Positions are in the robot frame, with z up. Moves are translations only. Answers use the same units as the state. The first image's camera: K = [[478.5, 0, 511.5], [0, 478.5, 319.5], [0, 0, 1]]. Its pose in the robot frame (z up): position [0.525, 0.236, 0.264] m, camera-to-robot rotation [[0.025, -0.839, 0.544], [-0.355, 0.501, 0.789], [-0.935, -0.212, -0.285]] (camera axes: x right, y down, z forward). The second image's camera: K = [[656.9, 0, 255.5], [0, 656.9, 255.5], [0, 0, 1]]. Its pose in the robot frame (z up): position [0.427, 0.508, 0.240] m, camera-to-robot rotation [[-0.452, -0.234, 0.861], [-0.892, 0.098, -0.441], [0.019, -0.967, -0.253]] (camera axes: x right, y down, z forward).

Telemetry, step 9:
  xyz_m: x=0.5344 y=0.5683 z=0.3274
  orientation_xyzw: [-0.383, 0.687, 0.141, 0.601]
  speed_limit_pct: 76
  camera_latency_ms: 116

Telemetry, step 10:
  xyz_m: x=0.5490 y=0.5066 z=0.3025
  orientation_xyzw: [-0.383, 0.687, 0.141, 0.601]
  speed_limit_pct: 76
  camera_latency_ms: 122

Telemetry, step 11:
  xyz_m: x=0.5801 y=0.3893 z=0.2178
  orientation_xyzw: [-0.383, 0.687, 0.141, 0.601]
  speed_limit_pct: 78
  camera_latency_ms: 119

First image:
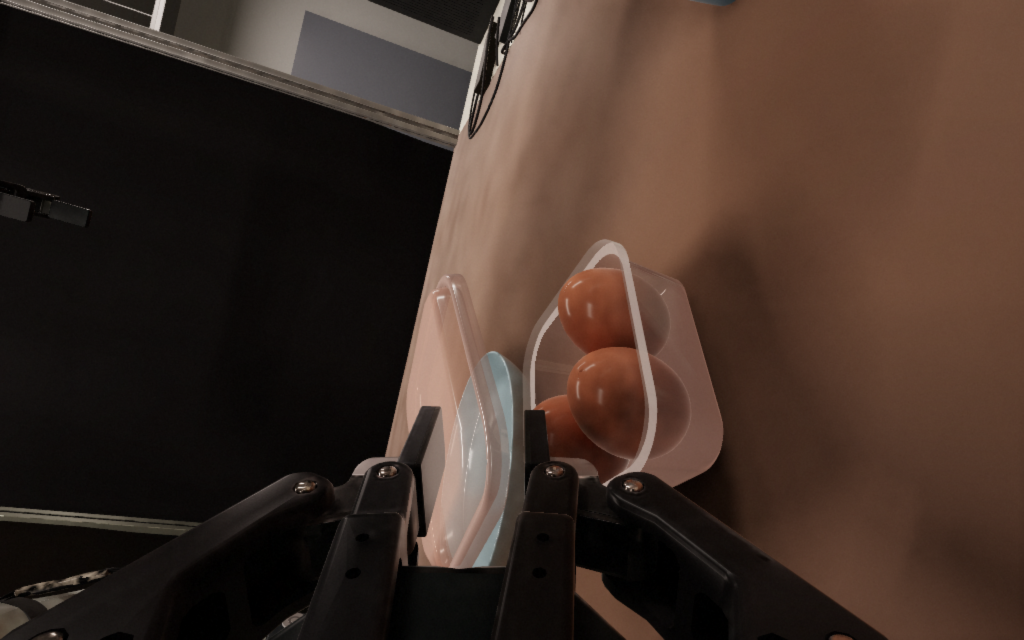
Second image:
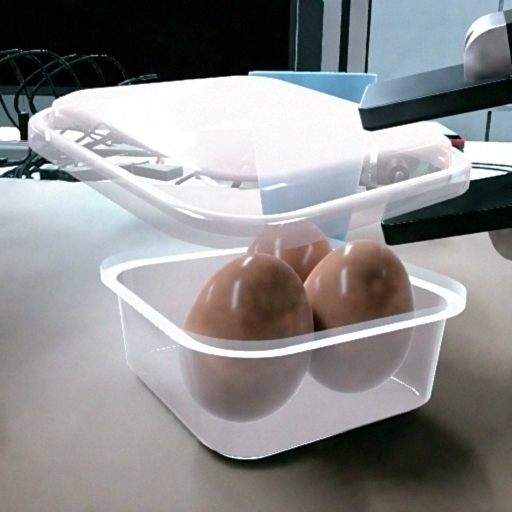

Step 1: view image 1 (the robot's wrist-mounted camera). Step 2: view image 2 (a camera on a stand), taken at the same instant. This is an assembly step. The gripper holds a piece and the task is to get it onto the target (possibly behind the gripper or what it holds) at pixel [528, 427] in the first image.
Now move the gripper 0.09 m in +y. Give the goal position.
x=0.5801 y=0.4793 z=0.2178

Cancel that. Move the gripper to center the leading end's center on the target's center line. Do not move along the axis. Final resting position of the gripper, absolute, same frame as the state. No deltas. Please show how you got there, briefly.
Now at x=0.5801 y=0.3893 z=0.2178
Move by x=0.0015 y=-0.0048 z=0.0000
x: 0.5801 + 0.0015 = 0.5816
y: 0.3893 - 0.0048 = 0.3845
z: 0.2178 + 0.0000 = 0.2178
So: x=0.5816 y=0.3845 z=0.2178

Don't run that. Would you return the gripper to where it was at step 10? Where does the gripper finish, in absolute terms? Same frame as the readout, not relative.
x=0.5490 y=0.5066 z=0.3025
